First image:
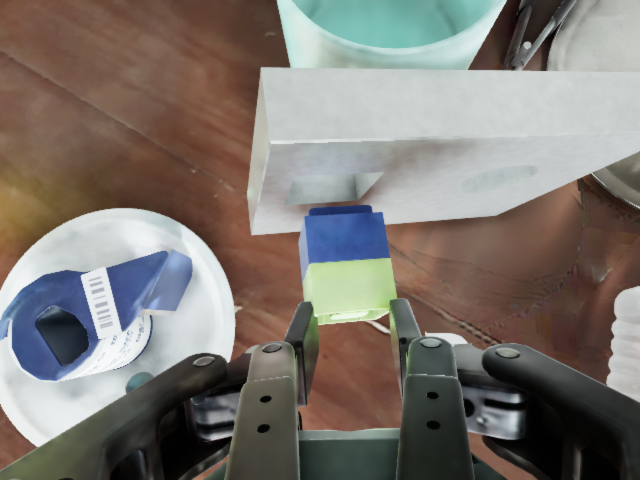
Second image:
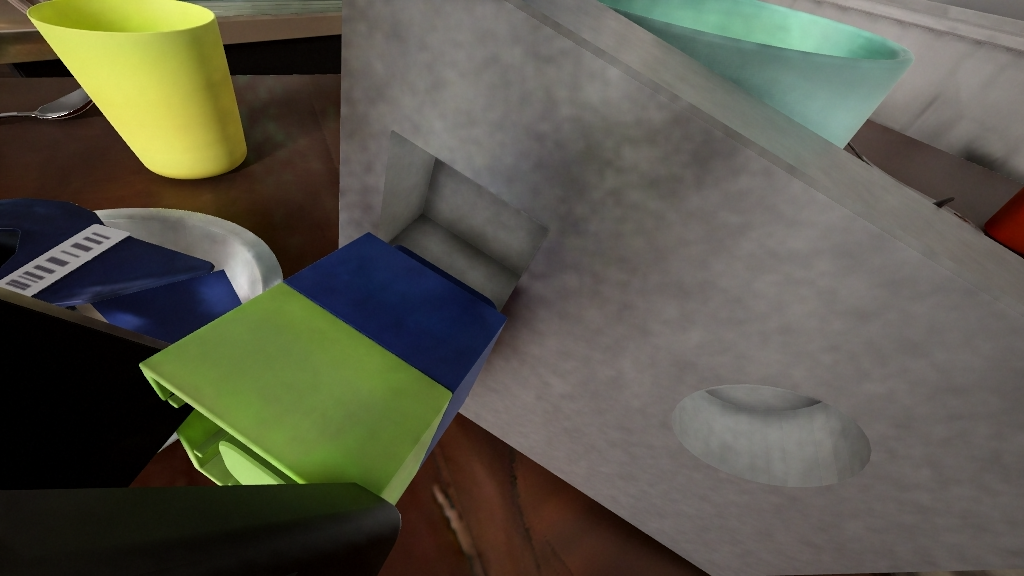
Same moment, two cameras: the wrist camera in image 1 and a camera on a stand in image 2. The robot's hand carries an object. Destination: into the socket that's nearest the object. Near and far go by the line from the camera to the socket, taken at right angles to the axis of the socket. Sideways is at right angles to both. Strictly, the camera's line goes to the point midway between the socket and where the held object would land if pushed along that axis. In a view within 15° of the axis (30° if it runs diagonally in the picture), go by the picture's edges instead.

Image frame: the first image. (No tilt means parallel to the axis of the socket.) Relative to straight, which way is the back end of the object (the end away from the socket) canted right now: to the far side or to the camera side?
Camera side
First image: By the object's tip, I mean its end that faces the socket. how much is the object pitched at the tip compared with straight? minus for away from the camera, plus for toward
-7°
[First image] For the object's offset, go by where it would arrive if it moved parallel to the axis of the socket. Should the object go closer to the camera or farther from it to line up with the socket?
Closer
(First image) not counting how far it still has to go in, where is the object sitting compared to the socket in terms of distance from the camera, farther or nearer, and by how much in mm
farther, 14.2 mm
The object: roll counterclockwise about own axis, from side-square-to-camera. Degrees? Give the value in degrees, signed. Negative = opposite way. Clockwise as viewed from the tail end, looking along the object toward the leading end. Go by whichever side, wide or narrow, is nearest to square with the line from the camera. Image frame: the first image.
-12
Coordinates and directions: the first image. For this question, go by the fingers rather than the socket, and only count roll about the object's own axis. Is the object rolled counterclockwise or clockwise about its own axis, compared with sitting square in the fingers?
clockwise
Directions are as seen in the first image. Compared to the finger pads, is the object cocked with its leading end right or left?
left
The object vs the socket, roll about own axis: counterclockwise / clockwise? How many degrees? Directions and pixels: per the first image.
4 deg counterclockwise
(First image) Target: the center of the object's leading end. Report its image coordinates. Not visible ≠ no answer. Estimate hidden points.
(336, 218)
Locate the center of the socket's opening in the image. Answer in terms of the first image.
(330, 189)
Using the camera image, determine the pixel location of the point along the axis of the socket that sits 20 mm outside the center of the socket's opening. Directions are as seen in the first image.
(337, 237)
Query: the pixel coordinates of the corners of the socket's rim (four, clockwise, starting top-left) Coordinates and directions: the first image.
(295, 176), (384, 172), (357, 200), (283, 205)
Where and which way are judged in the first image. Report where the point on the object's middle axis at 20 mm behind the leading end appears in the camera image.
(342, 262)
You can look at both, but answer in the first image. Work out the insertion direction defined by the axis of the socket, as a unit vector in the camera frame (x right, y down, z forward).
[-0.13, -0.97, 0.19]
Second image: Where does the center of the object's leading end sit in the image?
(433, 313)
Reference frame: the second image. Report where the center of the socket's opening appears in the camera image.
(448, 242)
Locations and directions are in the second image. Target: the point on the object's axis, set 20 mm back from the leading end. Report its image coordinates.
(372, 374)
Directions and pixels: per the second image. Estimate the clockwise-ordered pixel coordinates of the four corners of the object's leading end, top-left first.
(392, 237), (502, 305), (468, 377), (379, 319)
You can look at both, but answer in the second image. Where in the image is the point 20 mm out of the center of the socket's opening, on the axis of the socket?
(390, 301)
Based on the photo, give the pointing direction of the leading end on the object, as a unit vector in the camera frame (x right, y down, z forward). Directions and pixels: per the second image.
[0.40, -0.51, 0.76]
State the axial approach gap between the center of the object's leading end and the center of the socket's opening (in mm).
8.5
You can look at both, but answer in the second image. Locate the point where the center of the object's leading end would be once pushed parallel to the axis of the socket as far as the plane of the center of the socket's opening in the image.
(453, 290)
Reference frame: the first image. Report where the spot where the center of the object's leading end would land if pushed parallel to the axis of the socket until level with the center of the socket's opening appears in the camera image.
(333, 199)
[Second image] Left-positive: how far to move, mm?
7.9 mm
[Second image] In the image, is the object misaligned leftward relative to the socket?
No
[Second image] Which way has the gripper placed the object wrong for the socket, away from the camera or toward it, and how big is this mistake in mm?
Away from the camera, 11.8 mm.
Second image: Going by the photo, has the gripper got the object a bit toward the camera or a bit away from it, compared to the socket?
A bit away from the camera, 11.8 mm.
